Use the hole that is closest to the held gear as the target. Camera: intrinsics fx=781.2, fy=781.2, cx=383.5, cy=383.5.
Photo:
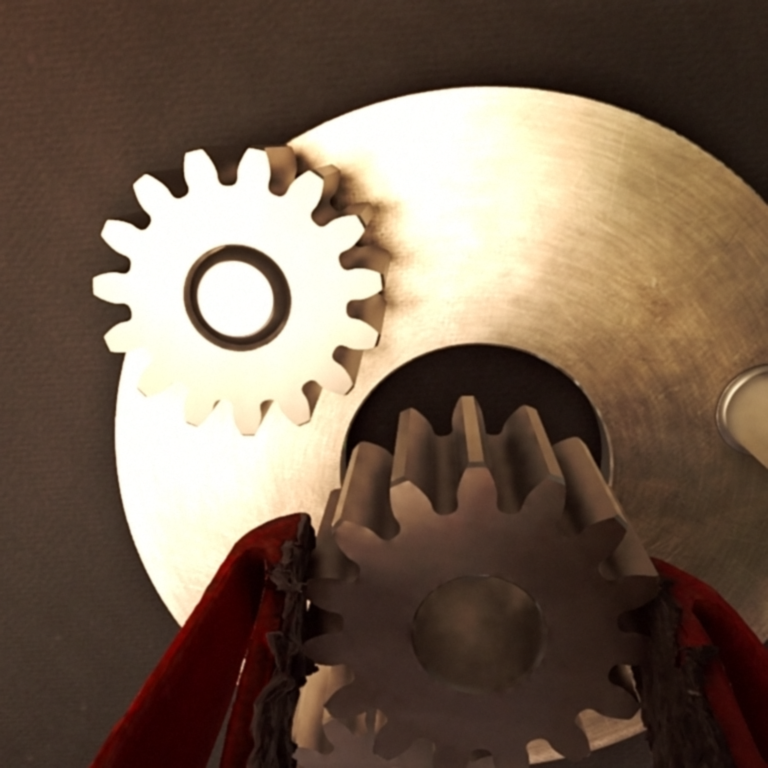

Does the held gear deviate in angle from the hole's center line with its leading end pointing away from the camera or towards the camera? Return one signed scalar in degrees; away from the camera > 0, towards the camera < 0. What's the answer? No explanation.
1

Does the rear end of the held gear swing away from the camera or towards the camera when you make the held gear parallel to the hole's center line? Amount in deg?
Away, 1 degree

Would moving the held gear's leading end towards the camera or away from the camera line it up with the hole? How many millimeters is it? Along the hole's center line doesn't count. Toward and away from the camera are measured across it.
Away, 6 mm

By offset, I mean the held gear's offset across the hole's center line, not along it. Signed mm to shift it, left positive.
-2 mm

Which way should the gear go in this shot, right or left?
It should go right.

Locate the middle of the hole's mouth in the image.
(475,474)

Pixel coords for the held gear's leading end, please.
(469,534)

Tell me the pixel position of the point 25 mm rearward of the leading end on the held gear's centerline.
(478,634)

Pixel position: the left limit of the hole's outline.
(343,493)

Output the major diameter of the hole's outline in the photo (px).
268 px

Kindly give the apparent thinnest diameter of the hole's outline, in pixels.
243 px

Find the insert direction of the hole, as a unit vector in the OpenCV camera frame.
[0.04, -0.30, 0.95]

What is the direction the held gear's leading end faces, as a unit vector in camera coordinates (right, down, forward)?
[0.06, -0.28, 0.96]

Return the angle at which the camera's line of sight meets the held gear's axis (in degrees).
27 degrees

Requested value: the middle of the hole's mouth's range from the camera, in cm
14.9 cm

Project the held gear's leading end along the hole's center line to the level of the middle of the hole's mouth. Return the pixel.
(458,447)
